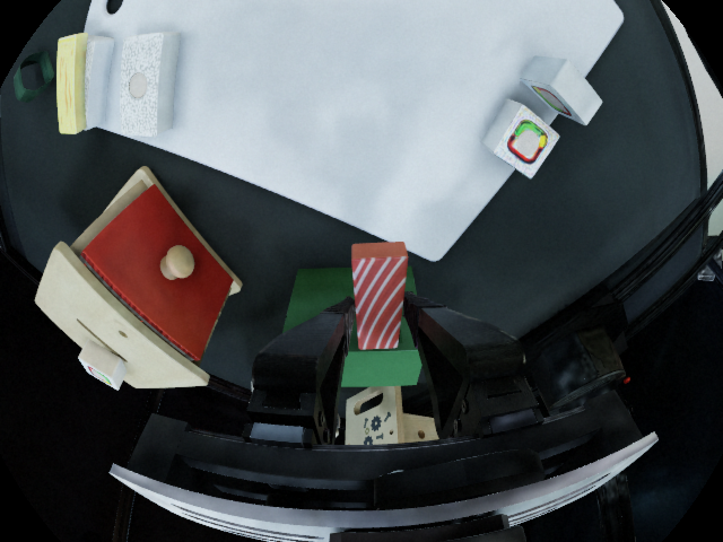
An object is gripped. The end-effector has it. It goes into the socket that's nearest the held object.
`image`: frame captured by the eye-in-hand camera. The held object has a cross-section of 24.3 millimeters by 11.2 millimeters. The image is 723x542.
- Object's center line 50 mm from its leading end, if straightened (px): (377, 286)
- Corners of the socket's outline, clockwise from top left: (362, 327), (400, 326), (402, 343), (361, 344)
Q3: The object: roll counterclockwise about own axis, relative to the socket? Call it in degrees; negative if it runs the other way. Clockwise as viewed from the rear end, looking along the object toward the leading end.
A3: 1.6
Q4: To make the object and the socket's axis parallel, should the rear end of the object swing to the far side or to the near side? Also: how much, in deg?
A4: Far side, 1.8°
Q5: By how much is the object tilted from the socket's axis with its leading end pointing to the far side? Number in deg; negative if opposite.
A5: 1.8
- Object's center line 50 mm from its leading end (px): (378, 288)
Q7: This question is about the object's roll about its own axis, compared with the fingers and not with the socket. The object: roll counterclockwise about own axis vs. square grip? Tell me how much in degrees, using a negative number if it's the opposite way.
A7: 1.2
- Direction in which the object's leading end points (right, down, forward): [0.04, 0.72, 0.69]
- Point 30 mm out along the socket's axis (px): (382, 307)
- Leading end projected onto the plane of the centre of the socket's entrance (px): (377, 351)
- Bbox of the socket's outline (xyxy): [361, 326, 402, 344]
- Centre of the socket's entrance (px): (381, 335)
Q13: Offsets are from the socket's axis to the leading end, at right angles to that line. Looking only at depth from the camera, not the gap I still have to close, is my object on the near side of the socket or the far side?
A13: It's on the near side.
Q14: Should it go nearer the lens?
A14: No
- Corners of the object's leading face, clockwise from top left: (358, 335), (396, 333), (397, 348), (358, 350)
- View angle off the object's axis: 31.8°
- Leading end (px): (377, 341)
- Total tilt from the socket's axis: 1.8°
